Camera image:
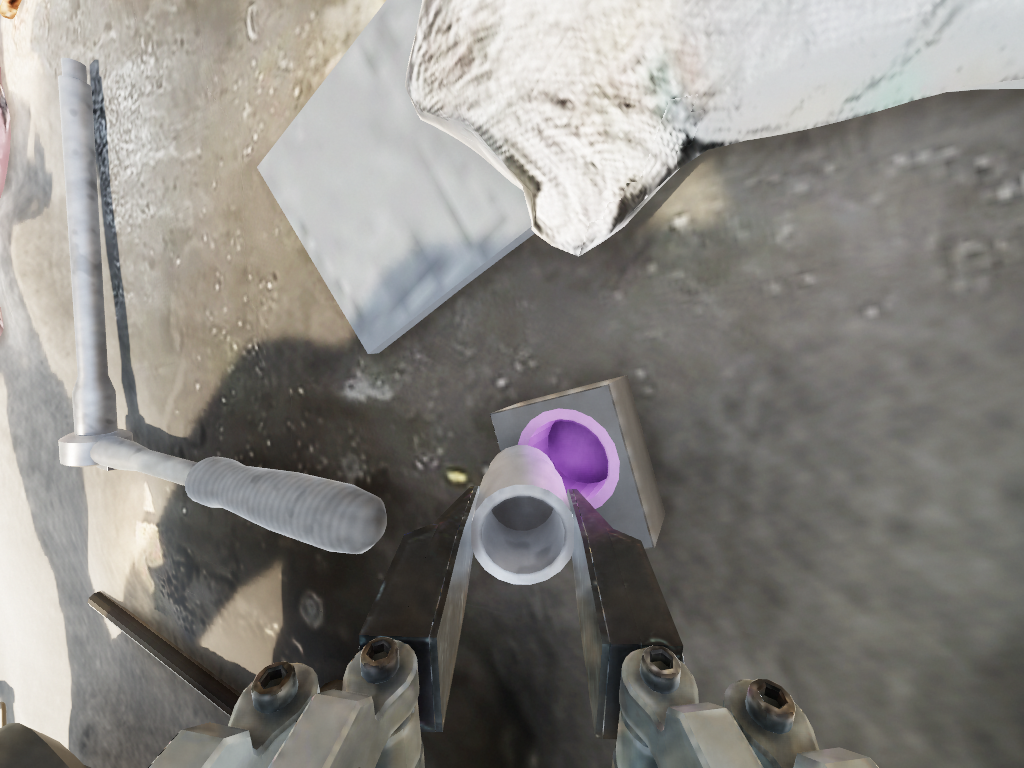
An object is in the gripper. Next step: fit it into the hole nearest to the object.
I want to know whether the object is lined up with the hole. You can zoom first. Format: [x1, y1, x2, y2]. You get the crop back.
[370, 320, 700, 650]
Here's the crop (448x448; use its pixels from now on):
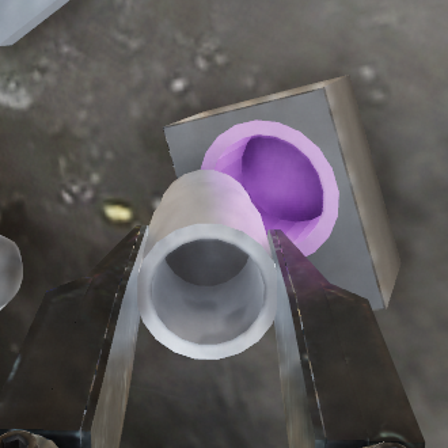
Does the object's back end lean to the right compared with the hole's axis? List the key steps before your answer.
Leading end at (205, 215)
30 mm back along its center line: (207, 268)
If it were straight, that would be at (145, 260)
The difference has a component of 56.8 px to the right
At about 4.41 px/mm, that's 56.8 / 4.41 = 12.9 mm
Its back end leans asin(12.9 / 30) = 25° that way, so its leading end points to the left
=> yes
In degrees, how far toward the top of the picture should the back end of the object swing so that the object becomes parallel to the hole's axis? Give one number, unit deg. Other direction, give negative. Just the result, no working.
0
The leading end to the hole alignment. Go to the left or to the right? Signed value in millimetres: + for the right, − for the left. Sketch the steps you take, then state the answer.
Leading end at (205, 215), hole at (265, 192)
Gap along the axis ≈ 13.0 mm
Pushed straight in, it lands at (225, 200)
Its miss has a component of 39.5 px to the left
Scale that way ≈ 3.52 px/mm
Offset = 39.5 / 3.52 = 11.2 mm
=> 11.2
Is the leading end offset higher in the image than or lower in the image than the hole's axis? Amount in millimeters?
lower, 3.7 mm
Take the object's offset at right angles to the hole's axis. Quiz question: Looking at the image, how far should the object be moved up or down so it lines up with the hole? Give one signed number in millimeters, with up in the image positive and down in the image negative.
+3.7 mm
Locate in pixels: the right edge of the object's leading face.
(253, 215)
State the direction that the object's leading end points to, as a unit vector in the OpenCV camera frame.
[0.01, -0.14, 0.99]
